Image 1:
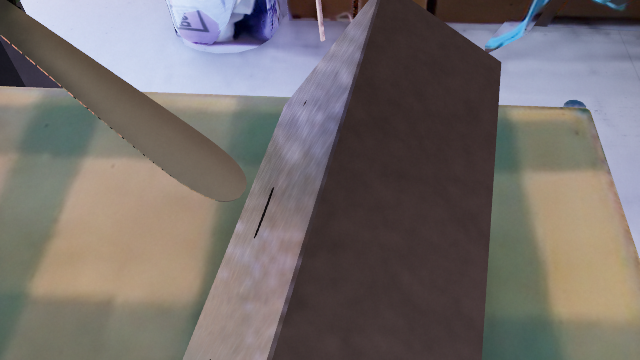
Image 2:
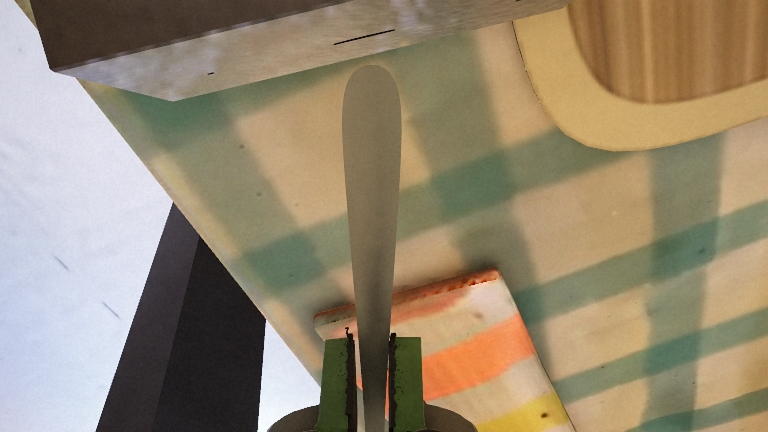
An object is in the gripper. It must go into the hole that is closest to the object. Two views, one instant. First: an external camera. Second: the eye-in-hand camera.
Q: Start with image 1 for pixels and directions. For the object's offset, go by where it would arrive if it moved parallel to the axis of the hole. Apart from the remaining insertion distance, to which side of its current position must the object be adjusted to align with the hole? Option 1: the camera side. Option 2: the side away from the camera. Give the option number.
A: 2

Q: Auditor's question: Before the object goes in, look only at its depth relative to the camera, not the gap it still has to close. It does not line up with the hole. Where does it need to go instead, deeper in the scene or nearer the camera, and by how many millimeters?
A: Deeper in the scene, 2.3 mm

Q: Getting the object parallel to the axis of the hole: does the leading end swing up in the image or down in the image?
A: up

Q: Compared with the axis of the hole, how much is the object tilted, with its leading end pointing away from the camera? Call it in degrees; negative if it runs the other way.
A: -12

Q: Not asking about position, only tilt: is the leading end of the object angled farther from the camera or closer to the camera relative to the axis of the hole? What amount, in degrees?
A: closer, 12°

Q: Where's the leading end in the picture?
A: [242, 193]

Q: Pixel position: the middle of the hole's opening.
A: [264, 211]

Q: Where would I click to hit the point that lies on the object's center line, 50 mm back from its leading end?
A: [75, 75]

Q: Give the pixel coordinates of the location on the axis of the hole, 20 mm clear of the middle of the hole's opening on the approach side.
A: [194, 174]

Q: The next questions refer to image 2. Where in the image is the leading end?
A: [371, 64]

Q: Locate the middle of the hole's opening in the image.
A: [364, 36]

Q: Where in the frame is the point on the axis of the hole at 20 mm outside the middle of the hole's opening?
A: [381, 113]

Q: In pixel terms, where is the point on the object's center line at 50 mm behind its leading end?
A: [373, 254]

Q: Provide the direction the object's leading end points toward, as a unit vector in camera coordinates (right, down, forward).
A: [-0.01, -0.98, -0.21]

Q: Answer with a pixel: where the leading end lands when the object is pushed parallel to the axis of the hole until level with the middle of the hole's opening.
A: [364, 34]

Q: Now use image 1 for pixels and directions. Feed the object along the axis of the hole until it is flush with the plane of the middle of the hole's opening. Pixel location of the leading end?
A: [268, 207]

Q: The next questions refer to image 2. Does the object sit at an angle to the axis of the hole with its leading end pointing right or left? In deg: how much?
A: right, 13°

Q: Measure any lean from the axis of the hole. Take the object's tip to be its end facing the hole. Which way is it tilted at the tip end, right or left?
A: right

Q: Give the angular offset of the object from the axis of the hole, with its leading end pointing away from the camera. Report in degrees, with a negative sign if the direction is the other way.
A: -6

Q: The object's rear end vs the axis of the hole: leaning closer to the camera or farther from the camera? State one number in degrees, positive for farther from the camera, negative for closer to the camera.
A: +6
